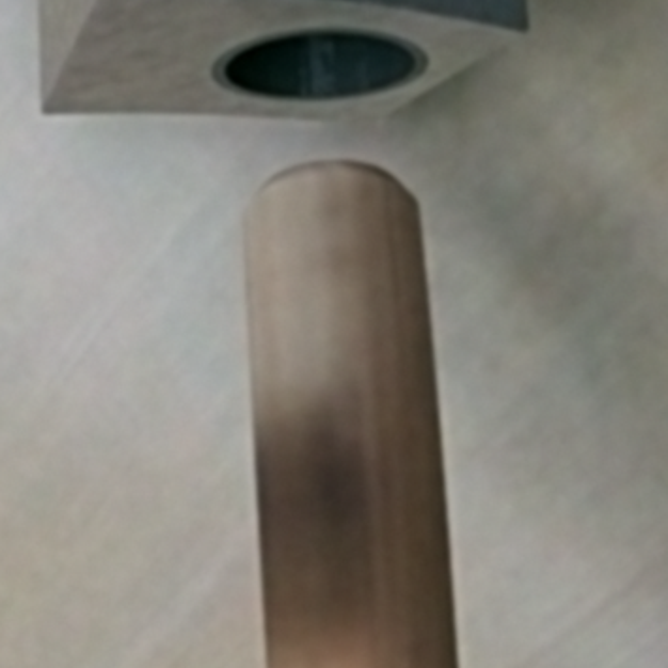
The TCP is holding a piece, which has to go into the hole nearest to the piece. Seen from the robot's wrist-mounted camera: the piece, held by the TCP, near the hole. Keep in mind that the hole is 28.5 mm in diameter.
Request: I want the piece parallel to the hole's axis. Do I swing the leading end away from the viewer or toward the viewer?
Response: toward
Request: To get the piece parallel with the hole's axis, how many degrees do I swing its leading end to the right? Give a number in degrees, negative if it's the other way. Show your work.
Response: Leading end at (329, 195)
50 mm back along its center line: (351, 496)
If it were straight, that would be at (346, 505)
The difference has a component of 4.9 px to the right
At about 6.75 px/mm, that's 4.9 / 6.75 = 0.7 mm
Its tail end leans asin(0.7 / 50) = 1° that way, so its leading end points to the left
=> 1
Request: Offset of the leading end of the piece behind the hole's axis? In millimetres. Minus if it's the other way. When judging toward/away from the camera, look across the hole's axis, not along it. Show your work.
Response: Leading end at (329, 195), hole at (320, 67)
Gap along the axis ≈ 20.6 mm
Pushed straight in, it lands at (322, 78)
Its miss has a component of 11.0 px away from the viewer
Scale that way ≈ 2.2 px/mm
Offset = 11.0 / 2.2 = 5.0 mm
=> 5.0
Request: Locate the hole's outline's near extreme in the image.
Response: (317, 32)
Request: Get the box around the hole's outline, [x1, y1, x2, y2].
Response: [223, 32, 415, 98]
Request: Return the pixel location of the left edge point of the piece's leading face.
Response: (251, 201)
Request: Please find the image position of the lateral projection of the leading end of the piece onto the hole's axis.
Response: (327, 187)
